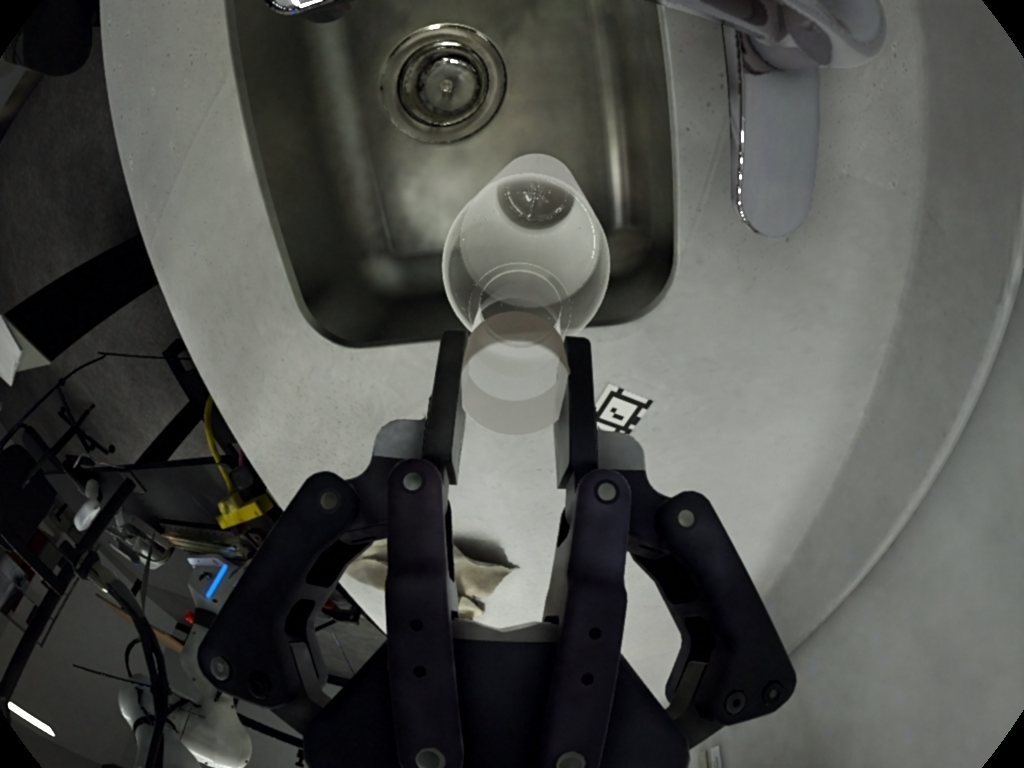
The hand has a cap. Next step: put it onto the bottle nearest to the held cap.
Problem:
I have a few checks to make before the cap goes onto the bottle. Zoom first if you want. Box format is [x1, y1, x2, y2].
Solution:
[380, 230, 630, 480]
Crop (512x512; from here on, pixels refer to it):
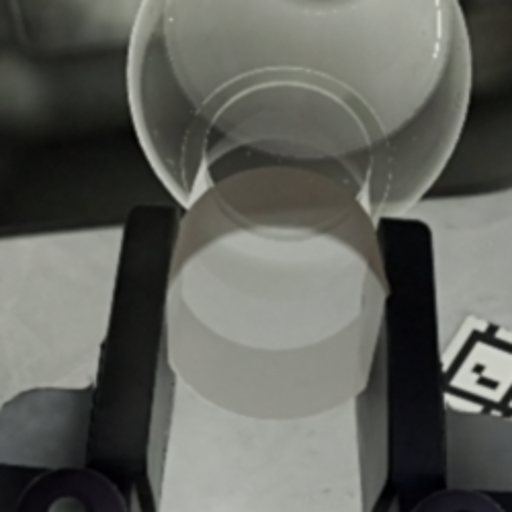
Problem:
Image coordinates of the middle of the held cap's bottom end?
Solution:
x=276, y=263
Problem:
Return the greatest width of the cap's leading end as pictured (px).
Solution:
208
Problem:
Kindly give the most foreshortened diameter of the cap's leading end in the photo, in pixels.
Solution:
182
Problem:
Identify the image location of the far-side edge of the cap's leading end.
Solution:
x=264, y=349
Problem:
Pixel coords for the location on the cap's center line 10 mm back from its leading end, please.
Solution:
x=276, y=300
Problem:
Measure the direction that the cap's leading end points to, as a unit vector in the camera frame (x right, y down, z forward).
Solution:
[0.00, -0.53, 0.85]
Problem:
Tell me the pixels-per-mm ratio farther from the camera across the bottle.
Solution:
5.8
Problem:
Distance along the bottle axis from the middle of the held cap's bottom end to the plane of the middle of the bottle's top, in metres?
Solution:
0.018 m
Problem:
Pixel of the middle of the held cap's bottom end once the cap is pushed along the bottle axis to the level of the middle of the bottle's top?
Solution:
x=284, y=204
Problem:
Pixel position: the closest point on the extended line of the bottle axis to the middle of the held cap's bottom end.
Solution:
x=277, y=227
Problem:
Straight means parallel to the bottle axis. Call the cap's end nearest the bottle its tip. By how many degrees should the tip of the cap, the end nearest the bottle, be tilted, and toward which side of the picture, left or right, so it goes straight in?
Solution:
4° to the right
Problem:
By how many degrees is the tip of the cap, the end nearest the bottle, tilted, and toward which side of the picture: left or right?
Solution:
4° to the left
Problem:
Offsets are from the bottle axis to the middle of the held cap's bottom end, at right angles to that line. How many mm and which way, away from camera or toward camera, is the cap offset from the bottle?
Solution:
6 mm away from the camera.
